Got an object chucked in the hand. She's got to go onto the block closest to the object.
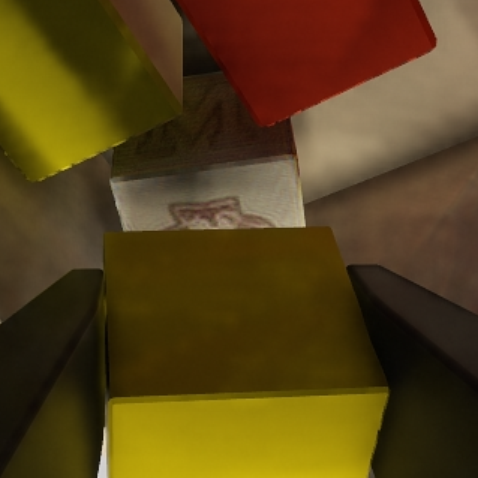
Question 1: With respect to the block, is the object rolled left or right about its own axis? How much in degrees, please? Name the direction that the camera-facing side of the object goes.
Right, 12.4°

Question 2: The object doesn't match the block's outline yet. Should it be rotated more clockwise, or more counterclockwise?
It should be rotated more counterclockwise.

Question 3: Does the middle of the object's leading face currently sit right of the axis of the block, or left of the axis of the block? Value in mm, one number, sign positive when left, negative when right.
1.0

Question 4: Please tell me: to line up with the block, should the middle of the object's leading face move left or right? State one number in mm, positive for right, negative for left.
1.0

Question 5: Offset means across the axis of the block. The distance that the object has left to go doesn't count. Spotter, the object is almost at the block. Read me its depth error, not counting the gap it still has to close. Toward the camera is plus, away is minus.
+10.0 mm

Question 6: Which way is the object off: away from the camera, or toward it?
toward

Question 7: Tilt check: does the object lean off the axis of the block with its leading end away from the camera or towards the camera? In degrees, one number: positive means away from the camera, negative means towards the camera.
3.0

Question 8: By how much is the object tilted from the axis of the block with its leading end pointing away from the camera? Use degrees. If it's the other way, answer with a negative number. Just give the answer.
3.0

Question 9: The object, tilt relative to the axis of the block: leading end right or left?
Left

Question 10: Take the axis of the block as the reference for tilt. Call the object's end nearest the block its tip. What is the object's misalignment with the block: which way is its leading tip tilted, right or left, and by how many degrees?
Left, 5.5 degrees

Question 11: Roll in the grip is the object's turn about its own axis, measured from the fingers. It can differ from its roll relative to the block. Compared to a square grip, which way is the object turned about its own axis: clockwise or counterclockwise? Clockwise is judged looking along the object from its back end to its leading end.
Clockwise

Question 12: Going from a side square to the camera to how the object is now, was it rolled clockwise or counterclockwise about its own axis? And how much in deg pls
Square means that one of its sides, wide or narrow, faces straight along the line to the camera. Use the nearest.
Clockwise, 10.6°

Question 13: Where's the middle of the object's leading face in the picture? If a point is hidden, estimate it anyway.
(211, 311)

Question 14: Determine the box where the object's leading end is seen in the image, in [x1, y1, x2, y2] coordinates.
[102, 224, 331, 388]

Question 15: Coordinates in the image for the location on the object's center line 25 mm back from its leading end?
(238, 467)

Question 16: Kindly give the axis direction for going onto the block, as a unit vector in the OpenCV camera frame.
[0.01, -0.63, 0.78]

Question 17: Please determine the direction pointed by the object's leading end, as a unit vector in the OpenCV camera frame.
[-0.08, -0.58, 0.81]

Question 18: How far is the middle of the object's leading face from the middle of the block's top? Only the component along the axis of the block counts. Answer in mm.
25.5 mm

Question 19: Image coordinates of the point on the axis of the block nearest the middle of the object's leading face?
(220, 359)

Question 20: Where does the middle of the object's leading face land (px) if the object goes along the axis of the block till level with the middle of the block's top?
(207, 190)

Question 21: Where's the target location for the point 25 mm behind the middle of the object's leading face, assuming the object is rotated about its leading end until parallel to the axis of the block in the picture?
(216, 475)
